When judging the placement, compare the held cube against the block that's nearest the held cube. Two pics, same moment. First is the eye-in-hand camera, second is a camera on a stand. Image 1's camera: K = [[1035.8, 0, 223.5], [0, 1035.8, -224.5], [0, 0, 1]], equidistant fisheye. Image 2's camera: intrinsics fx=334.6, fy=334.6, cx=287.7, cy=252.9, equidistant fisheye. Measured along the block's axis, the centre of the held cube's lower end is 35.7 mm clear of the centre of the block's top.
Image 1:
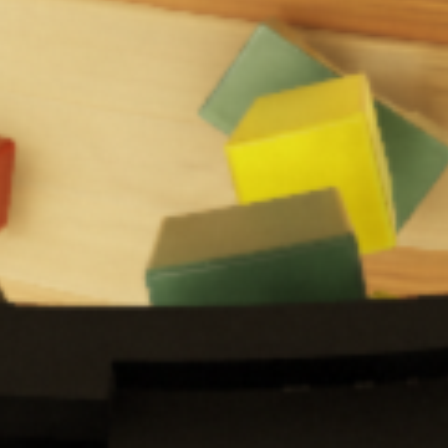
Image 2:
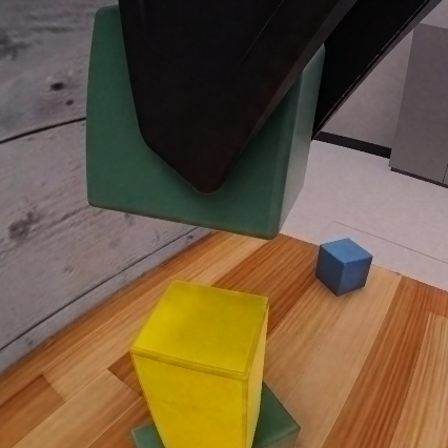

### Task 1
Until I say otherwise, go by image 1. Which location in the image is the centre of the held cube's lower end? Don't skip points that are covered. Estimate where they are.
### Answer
[265, 282]
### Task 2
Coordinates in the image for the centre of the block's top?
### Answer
[309, 197]
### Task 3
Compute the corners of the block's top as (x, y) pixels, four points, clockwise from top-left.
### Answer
[221, 144], [365, 112], [397, 248], [255, 278]
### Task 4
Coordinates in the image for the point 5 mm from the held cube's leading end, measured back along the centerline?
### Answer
[266, 292]
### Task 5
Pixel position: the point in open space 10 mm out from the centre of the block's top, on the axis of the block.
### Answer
[306, 210]
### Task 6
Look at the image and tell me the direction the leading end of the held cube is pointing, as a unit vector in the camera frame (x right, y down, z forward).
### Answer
[0.02, 0.16, 0.99]
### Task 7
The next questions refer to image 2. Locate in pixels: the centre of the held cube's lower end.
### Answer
[208, 195]
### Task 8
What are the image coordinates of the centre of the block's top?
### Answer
[203, 320]
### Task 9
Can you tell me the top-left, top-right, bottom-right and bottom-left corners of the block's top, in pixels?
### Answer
[172, 277], [270, 295], [247, 378], [126, 348]
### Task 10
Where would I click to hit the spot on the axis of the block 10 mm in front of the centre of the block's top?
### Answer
[201, 289]
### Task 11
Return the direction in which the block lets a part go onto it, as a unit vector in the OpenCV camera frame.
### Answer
[-0.11, 0.84, 0.53]
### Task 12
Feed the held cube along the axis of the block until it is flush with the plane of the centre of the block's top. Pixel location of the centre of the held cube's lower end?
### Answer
[212, 342]
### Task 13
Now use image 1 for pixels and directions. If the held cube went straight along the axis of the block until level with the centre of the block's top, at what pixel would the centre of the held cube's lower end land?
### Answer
[283, 224]
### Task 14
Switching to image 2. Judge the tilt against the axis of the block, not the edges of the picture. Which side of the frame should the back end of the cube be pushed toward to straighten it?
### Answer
Left
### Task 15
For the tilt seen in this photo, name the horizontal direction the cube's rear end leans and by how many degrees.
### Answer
Right, 4°
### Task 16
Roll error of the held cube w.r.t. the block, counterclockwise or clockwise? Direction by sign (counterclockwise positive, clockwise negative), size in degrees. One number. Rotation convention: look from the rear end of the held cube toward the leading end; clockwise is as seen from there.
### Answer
-3
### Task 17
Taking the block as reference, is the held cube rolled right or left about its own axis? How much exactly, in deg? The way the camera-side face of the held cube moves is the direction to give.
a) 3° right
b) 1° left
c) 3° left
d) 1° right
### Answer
c
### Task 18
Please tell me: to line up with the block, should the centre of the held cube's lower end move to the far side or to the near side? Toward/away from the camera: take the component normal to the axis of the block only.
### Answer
Far side
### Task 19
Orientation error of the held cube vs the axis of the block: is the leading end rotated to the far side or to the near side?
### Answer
Near side
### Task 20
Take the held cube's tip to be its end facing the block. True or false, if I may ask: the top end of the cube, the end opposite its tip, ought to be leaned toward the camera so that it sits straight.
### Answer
True
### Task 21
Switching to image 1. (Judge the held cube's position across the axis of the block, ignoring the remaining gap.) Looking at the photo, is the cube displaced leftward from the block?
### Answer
Yes
